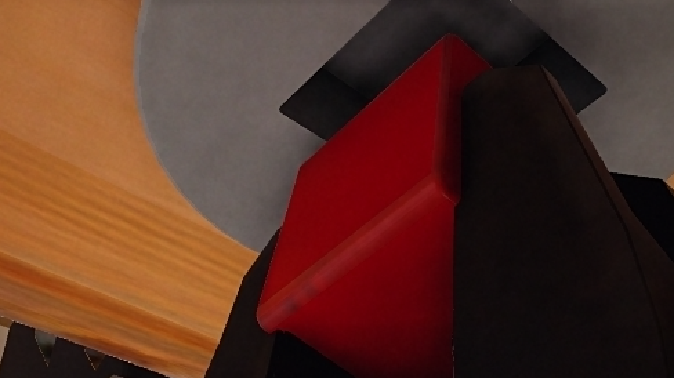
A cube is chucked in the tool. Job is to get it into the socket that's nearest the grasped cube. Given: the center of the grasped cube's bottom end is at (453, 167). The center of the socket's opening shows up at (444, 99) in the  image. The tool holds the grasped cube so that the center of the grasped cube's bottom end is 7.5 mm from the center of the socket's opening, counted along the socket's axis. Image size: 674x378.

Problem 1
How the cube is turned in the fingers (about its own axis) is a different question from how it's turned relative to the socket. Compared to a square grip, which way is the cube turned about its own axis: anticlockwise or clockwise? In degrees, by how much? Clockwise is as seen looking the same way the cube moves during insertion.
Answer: anticlockwise, 2°
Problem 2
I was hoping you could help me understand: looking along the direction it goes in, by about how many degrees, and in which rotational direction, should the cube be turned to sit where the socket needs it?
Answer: 2° clockwise
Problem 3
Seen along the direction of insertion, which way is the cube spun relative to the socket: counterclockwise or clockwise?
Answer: It's spun counterclockwise.
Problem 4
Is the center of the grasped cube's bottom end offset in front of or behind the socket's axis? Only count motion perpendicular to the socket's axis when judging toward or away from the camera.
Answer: behind
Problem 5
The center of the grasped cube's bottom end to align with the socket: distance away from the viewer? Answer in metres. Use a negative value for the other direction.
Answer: -0.0053
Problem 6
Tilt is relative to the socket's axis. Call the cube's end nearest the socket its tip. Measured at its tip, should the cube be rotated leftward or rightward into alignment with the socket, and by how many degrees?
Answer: Leftward, 10°
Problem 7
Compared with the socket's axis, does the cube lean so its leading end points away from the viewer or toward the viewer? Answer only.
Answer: away
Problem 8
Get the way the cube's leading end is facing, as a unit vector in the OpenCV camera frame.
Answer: [0.13, -0.64, 0.76]
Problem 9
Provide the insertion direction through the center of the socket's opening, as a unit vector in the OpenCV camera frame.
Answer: [-0.08, -0.71, 0.70]
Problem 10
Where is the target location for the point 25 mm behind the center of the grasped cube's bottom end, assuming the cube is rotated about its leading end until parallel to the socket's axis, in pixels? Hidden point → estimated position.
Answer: (492, 324)
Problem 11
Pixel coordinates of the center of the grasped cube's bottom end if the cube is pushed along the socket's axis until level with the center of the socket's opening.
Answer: (444, 130)
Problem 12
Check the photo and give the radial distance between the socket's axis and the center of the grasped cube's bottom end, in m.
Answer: 0.0054 m
